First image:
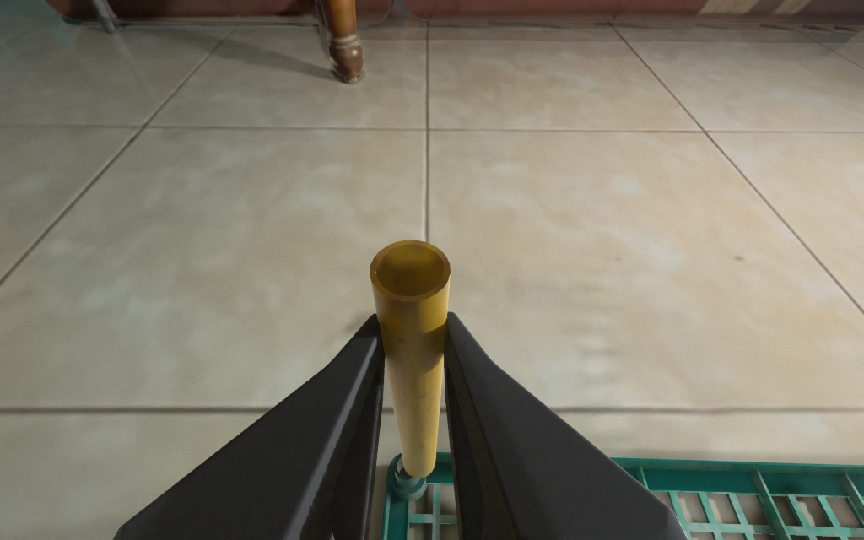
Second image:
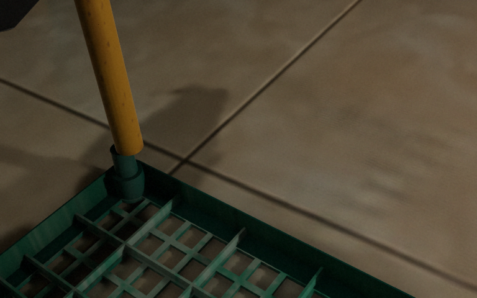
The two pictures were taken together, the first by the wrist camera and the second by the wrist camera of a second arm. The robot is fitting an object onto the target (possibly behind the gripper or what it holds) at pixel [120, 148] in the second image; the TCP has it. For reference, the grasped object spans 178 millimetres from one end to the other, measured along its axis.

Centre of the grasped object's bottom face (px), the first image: (419, 460)
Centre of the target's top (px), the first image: (406, 465)
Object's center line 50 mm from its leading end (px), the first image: (418, 434)
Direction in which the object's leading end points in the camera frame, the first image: [-0.01, 0.64, 0.76]
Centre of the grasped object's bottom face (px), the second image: (129, 146)
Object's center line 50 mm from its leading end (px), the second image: (114, 88)
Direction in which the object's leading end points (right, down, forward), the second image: [0.07, 0.76, 0.65]
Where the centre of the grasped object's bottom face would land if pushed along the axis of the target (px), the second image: (130, 149)
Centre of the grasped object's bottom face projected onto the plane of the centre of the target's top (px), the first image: (419, 461)
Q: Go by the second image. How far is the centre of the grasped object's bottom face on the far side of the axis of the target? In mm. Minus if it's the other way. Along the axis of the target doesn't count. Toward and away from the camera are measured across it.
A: -5
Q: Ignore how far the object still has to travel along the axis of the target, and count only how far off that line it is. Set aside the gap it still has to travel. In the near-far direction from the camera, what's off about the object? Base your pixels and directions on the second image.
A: It's too near the camera.
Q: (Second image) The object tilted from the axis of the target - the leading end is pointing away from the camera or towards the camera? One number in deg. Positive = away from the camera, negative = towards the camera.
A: 0
